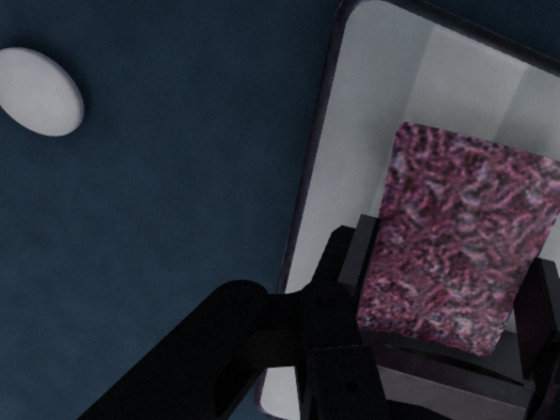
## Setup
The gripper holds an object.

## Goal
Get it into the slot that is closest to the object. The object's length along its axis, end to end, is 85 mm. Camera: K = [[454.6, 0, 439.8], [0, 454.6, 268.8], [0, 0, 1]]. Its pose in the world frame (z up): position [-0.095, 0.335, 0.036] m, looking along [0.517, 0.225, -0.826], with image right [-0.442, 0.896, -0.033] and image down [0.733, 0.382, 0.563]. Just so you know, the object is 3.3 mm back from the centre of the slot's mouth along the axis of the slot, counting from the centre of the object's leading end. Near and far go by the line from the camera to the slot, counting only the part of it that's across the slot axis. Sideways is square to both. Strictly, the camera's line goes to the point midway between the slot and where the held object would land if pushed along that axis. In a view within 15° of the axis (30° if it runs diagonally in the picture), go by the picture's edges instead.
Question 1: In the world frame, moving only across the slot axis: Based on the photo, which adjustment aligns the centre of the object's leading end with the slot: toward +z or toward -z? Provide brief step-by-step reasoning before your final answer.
Move to the right ≈ 17.1 mm, along [-0.09, 0.95, 0.31]
Move away from the viewer ≈ 2.9 mm, along [-0.03, 0.31, -0.95]
z: 17.1 × 0.31 + 2.9 × -0.95 = 2.5 mm
Answer: +z

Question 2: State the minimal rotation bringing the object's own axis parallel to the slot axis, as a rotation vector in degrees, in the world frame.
[0, -2, -6]

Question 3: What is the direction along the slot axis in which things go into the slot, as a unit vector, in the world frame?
[1.00, 0.09, 0.00]

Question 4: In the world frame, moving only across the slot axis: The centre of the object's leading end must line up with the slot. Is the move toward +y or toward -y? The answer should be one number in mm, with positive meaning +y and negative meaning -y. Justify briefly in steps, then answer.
Move to the right ≈ 17.1 mm, along [-0.09, 0.95, 0.31]
Move away from the viewer ≈ 2.9 mm, along [-0.03, 0.31, -0.95]
y: 17.1 × 0.95 + 2.9 × 0.31 = 17.1 mm
Answer: 17.1

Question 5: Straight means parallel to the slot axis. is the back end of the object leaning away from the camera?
no

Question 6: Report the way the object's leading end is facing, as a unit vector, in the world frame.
[0.98, 0.20, -0.04]

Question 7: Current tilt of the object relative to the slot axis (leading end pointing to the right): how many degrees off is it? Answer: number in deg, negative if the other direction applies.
5

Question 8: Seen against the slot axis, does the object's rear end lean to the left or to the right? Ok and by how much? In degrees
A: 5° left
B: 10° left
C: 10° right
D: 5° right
A

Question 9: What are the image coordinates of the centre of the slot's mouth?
(460, 363)

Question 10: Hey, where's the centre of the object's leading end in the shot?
(423, 341)

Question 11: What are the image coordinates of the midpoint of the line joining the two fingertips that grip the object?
(451, 264)

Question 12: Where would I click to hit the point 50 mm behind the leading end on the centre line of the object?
(458, 240)

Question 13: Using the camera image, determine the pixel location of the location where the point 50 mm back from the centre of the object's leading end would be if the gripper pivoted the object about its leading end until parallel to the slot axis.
(472, 241)

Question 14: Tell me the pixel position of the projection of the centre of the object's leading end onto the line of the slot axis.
(463, 358)

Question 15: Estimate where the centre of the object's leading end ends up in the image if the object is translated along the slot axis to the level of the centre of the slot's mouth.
(420, 347)

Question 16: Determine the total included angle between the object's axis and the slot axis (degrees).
6°
